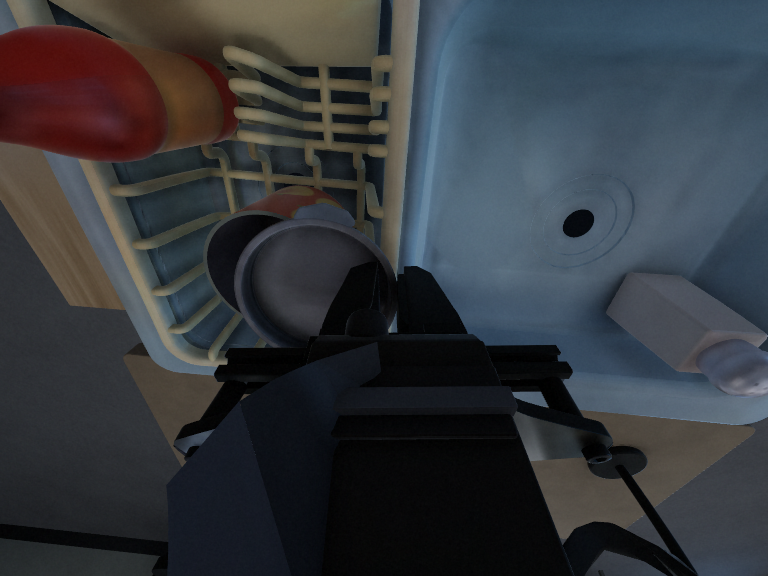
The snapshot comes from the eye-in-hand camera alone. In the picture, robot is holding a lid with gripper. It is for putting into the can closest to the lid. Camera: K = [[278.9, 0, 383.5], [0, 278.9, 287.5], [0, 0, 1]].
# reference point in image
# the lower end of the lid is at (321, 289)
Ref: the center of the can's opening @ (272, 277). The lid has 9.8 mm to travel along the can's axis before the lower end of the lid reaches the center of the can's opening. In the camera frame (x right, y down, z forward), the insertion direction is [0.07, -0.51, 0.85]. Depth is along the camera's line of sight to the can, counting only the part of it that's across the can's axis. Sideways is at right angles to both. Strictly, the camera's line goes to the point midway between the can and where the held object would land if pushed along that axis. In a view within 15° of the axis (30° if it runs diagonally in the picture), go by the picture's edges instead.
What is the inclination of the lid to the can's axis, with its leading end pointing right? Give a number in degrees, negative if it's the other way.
-2
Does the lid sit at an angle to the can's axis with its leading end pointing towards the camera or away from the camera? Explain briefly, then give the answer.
If it were straight, the lid would be seen about 35° from end-on
It's seen about 28° from end-on
Its back end leans 35 - 28 = 7° towards the camera, so its leading end points away from the camera
So: away
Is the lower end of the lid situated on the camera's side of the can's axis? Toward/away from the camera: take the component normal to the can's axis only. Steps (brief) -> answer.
Leading end at (321, 289), can at (272, 277)
Gap along the axis ≈ 9.8 mm
Pushed straight in, it lands at (326, 278)
Its miss has a component of 28.2 px towards the camera
Scale that way ≈ 1.77 px/mm
Offset = 28.2 / 1.77 = 15.9 mm
So: yes
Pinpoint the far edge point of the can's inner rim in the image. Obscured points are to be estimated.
(248, 317)
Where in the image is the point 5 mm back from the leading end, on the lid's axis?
(319, 294)
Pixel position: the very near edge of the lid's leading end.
(360, 235)
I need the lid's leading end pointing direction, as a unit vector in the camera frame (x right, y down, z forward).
[-0.03, -0.44, 0.90]
